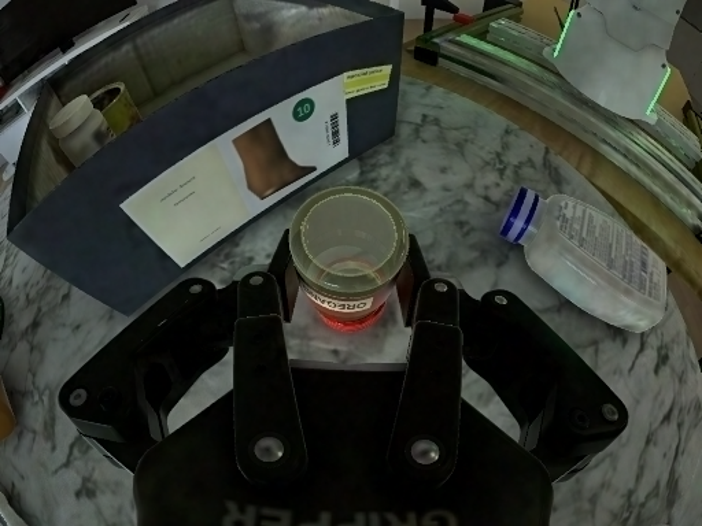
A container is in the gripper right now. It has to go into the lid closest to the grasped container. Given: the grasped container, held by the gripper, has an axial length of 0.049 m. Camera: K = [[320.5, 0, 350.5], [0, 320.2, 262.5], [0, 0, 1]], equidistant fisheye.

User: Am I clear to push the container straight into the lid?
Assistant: No. Swing the container's upper end 4 deg left and 3 deg away from the camera, pivoting on its bottom. Shift the container 1.5 mm right and 7.6 mm away from the camera. Then slide it straight in.
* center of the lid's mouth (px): x=349, y=289
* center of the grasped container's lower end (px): x=345, y=281
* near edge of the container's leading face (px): x=350, y=320
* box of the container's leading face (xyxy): [305, 245, 386, 321]
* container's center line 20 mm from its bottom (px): x=346, y=264
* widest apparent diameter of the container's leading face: 81 px
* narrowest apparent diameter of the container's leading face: 75 px
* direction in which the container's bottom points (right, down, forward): [-0.04, 0.42, 0.91]
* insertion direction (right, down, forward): [0.04, 0.47, 0.88]
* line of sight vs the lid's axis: 23 deg
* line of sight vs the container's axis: 22 deg
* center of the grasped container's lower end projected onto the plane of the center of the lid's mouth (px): x=348, y=301
